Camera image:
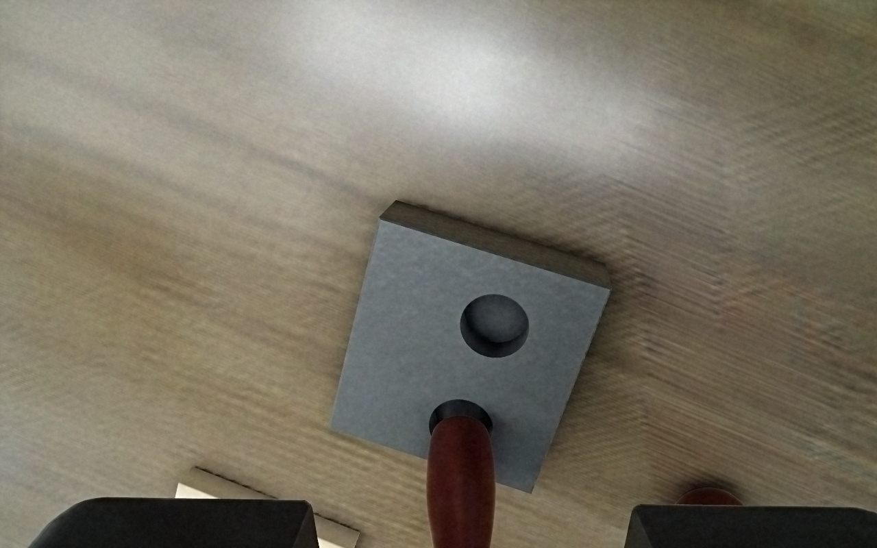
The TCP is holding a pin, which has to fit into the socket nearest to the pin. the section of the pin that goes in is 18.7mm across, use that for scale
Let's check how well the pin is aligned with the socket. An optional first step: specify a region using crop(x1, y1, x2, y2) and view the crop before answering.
crop(300, 278, 570, 548)
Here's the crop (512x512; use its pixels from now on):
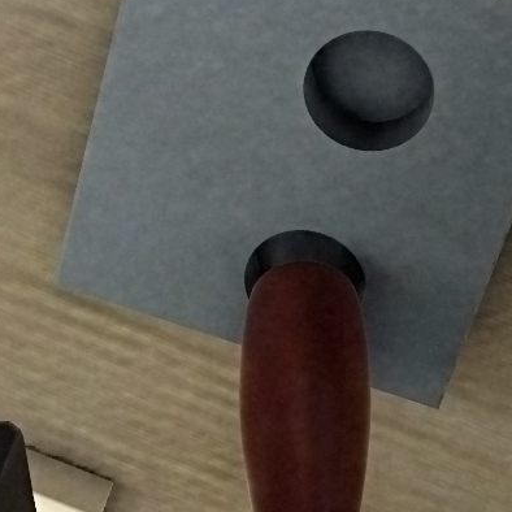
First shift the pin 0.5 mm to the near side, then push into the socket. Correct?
No. That move goes the wrong way. Swing the pin's back end 10° left and 13° to the near side, pivoting on its leading end. Move the pin 0.5 mm to the far side. Then guide it straight in.
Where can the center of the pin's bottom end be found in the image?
(303, 296)
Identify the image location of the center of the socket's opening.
(304, 284)
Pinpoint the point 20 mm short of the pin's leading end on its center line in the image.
(305, 403)
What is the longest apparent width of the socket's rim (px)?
124
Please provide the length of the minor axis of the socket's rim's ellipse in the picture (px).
105
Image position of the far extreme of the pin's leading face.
(293, 332)
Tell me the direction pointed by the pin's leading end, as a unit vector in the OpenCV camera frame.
[0.02, -0.55, 0.83]
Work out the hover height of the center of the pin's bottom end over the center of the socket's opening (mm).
4.1
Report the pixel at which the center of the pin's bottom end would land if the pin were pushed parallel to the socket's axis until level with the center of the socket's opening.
(307, 282)
